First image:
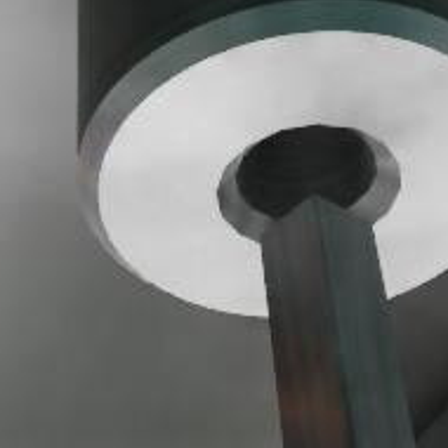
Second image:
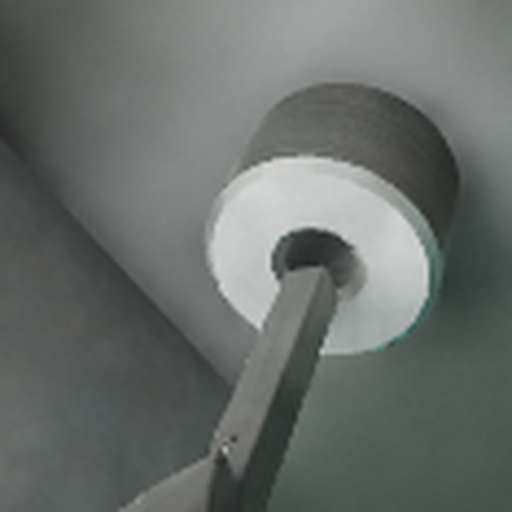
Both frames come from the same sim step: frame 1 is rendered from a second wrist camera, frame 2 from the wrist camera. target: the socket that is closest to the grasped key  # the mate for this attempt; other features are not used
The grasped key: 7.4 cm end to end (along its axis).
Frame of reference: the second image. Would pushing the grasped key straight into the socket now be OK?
Yes. It's lined up and straight, so push it straight in.
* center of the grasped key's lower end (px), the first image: (315, 228)
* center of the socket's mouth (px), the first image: (309, 189)
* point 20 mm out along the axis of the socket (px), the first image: (337, 365)
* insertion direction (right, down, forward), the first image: [-0.08, -0.70, 0.71]
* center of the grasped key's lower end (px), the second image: (313, 284)
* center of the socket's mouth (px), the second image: (318, 267)
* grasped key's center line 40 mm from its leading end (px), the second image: (247, 451)
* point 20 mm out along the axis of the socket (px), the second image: (290, 340)
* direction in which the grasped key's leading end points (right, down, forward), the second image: [0.23, -0.48, 0.85]
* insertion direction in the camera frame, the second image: [0.22, -0.49, 0.84]
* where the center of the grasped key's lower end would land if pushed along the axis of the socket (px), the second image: (319, 267)
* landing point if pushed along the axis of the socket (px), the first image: (308, 188)
